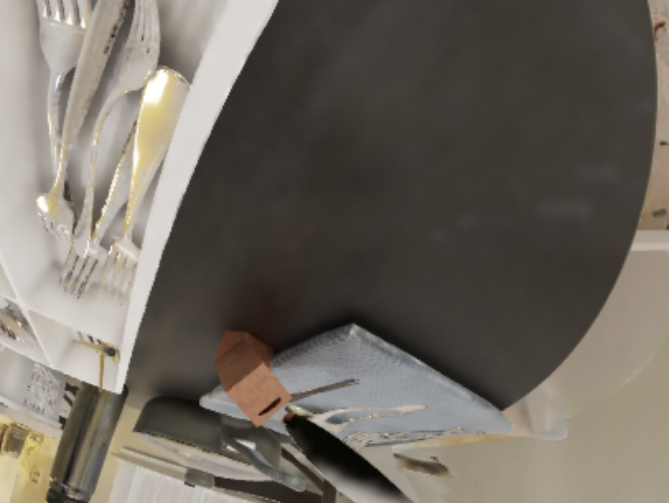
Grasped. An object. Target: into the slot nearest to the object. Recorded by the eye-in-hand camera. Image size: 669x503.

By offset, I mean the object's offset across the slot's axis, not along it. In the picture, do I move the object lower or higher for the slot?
Move it lower in the picture.
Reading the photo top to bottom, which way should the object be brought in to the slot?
Toward the bottom
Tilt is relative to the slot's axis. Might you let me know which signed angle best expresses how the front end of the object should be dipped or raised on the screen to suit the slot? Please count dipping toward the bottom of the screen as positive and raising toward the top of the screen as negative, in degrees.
-4°
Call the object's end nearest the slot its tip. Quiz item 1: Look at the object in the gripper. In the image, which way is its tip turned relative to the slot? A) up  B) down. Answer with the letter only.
B
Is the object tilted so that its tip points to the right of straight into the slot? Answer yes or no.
no
